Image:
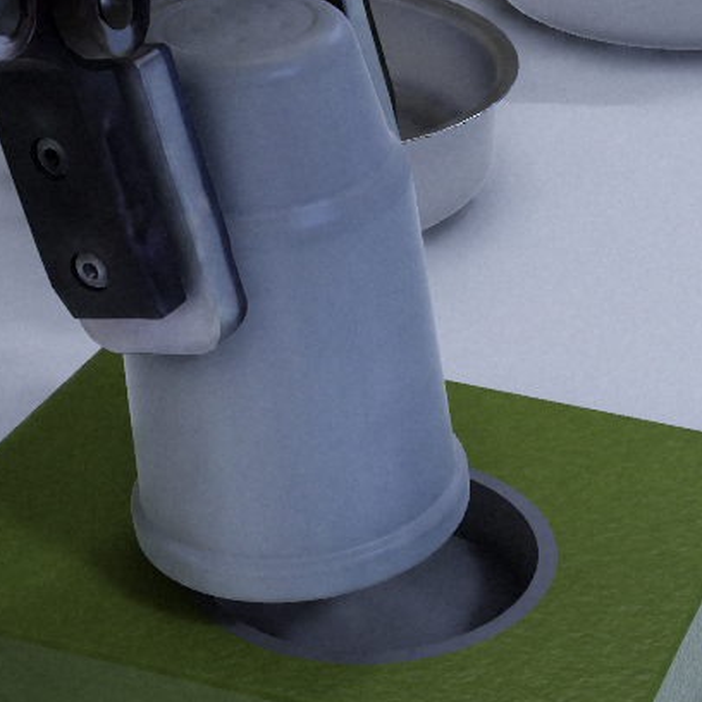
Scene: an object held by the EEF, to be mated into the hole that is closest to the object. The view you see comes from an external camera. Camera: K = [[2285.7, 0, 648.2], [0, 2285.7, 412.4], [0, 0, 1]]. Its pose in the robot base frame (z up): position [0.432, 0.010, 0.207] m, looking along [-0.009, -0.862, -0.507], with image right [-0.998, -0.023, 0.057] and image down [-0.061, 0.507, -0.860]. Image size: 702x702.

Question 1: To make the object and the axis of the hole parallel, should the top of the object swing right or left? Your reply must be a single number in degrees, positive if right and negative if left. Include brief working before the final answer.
Bottom at (304, 508)
50 mm back along its center line: (258, 179)
If it were straight, that would be at (296, 177)
The difference has a component of 38.4 px left
At about 8.01 px/mm, that's 38.4 / 8.01 = 4.8 mm
Its top leans asin(4.8 / 50) = 6° that way, so its bottom points right
Answer: 6
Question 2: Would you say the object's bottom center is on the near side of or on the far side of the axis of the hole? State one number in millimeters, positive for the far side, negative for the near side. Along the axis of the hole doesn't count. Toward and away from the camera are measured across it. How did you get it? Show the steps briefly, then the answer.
Bottom at (304, 508), hole at (369, 550)
Gap along the axis ≈ 7.5 mm
Pushed straight in, it lands at (305, 553)
Its miss has a component of 1.8 px to the near side
Scale that way ≈ 4.02 px/mm
Offset = 1.8 / 4.02 = 0.4 mm
Answer: -0.4
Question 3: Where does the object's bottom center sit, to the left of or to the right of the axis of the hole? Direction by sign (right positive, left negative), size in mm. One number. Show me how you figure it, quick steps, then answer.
Bottom at (304, 508), hole at (369, 550)
Gap along the axis ≈ 7.5 mm
Pushed straight in, it lands at (305, 553)
Its miss has a component of 64.0 px left
Scale that way ≈ 7.23 px/mm
Offset = 64.0 / 7.23 = 8.9 mm
Answer: -8.9
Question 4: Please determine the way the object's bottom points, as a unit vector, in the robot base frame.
[-0.09, -0.02, -1.00]
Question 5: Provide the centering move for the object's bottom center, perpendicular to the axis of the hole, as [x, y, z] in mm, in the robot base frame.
[-8.7, -1.7, 0.0]
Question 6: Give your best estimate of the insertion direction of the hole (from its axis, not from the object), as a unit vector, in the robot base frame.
[0.00, 0.00, -1.00]
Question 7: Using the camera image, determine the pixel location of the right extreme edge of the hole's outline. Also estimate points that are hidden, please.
(538, 546)
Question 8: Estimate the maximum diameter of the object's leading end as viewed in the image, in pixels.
336
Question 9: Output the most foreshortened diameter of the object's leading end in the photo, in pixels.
181
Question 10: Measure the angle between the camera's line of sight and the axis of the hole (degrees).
56
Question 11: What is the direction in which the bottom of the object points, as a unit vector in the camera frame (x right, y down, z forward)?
[0.04, 0.85, 0.52]
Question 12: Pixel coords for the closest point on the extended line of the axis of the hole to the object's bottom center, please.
(369, 505)
